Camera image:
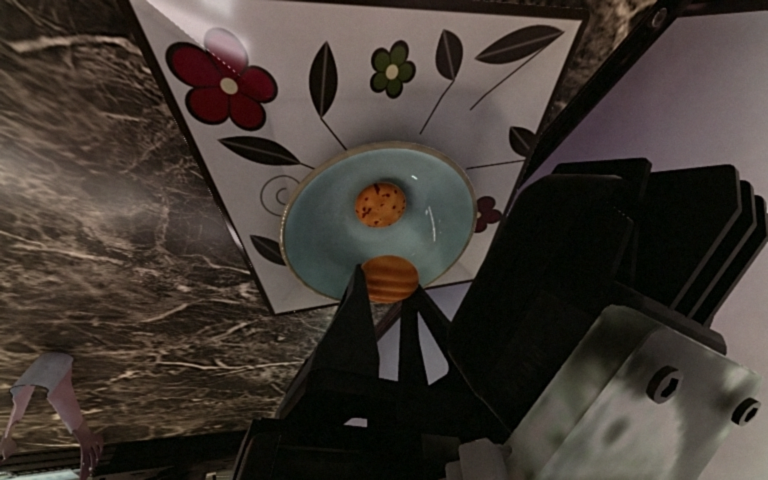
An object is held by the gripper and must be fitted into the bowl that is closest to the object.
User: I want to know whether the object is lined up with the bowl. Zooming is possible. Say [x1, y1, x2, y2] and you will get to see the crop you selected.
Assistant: [280, 40, 580, 340]
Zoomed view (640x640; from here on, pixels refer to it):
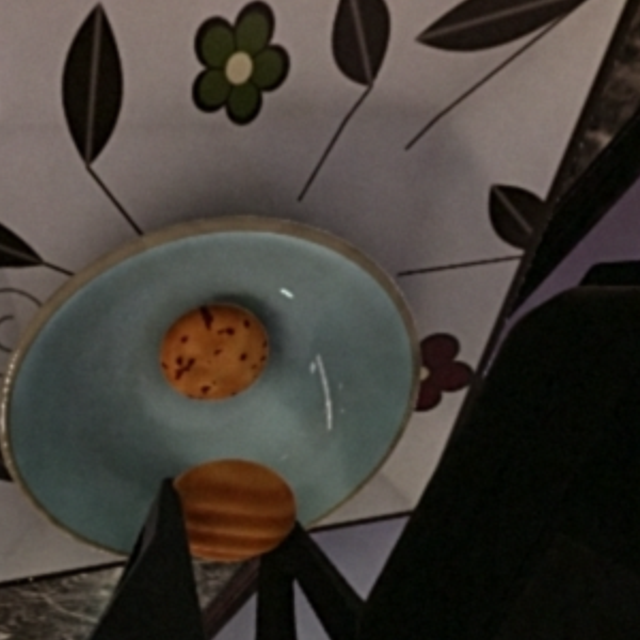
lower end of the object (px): (229, 504)
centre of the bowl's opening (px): (223, 434)
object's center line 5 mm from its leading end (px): (229, 517)
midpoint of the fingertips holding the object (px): (223, 514)
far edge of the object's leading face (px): (242, 544)
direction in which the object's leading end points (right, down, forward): [-0.03, -0.62, 0.78]
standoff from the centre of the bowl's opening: 1.20 cm
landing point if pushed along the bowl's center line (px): (220, 477)

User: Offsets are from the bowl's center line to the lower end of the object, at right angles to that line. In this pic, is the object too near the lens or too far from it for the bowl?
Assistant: Too far

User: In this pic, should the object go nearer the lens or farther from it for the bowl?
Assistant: Nearer

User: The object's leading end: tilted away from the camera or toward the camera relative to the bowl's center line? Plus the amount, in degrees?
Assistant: 4° away

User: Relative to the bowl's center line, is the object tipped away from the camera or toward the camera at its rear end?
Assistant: toward

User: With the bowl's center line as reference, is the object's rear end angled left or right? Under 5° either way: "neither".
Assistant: left
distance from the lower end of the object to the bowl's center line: 1.78 cm
